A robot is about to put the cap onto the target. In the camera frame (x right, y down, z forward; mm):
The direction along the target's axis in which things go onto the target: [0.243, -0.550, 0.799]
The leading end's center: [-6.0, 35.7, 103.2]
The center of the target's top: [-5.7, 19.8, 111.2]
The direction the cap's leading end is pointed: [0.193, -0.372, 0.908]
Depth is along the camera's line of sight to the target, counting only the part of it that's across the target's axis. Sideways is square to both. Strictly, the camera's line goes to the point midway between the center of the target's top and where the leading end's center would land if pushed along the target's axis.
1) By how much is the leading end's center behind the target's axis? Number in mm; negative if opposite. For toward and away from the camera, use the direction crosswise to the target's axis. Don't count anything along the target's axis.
7
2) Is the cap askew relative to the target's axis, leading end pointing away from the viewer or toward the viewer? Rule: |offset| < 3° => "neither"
away
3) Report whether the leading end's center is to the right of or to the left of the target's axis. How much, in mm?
right, 6 mm
